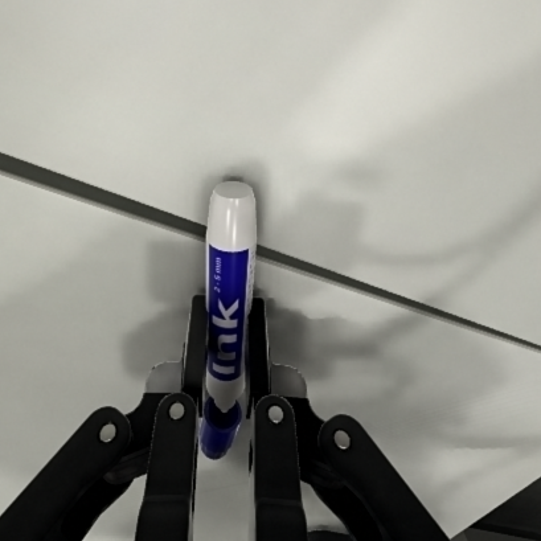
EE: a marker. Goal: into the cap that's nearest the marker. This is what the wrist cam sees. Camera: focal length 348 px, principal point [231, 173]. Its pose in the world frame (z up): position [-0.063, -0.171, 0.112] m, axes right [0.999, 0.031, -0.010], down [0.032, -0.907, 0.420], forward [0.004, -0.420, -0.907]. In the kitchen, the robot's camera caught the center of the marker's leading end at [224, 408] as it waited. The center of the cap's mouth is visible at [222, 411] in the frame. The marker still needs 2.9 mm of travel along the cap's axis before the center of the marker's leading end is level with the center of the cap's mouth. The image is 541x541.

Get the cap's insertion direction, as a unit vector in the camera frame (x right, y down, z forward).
[-0.18, 0.89, 0.41]
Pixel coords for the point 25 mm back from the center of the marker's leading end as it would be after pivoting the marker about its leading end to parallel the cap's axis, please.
[234, 373]
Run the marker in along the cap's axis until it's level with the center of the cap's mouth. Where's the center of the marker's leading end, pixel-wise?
[223, 411]
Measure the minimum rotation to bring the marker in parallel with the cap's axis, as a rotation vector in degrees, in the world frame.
[0, 0, -8]
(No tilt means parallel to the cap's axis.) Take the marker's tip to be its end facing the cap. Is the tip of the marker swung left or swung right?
It's swung right.
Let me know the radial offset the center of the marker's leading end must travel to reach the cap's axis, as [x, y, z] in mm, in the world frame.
[-0.3, 0.0, -0.1]
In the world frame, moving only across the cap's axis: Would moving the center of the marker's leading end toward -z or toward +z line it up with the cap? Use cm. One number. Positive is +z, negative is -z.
0.0
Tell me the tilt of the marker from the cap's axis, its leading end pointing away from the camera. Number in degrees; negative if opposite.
3
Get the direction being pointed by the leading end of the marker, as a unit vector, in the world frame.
[-0.01, -1.00, 0.00]
